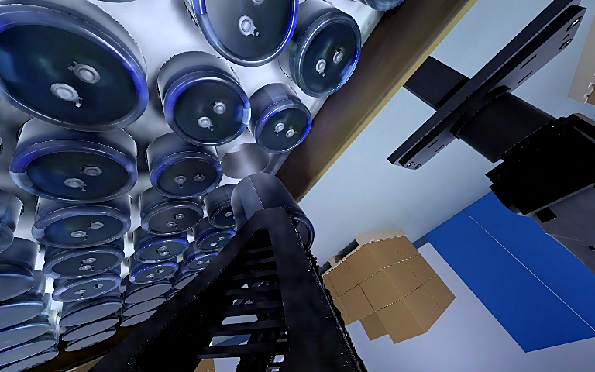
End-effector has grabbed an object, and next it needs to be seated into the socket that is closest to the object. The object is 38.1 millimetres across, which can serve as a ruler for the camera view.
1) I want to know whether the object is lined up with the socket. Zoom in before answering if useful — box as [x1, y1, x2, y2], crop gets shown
[190, 120, 330, 260]
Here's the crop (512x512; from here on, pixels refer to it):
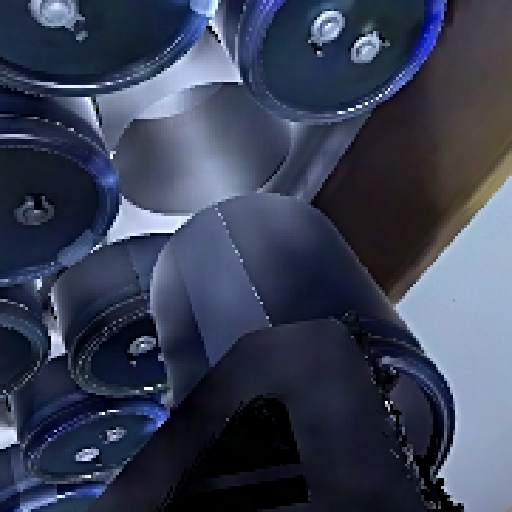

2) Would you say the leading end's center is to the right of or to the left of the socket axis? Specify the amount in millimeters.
Left, 2 mm

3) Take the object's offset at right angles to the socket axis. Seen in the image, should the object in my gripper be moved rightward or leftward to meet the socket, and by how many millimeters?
Rightward, 2 mm

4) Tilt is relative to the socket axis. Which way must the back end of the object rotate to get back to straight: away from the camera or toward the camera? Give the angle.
Away from the camera, 25°
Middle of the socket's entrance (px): (206, 155)
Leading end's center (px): (252, 281)
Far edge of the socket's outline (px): (229, 206)
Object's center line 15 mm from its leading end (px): (272, 324)
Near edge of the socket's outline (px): (178, 92)
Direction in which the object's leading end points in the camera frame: [-0.39, -0.46, 0.80]
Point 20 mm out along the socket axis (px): (238, 224)
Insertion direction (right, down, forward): [-0.45, -0.75, 0.48]
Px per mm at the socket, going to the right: 4.7
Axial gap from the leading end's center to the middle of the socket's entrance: 34 mm
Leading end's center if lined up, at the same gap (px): (262, 277)
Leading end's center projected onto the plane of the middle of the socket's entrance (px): (197, 159)
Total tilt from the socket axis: 25 degrees
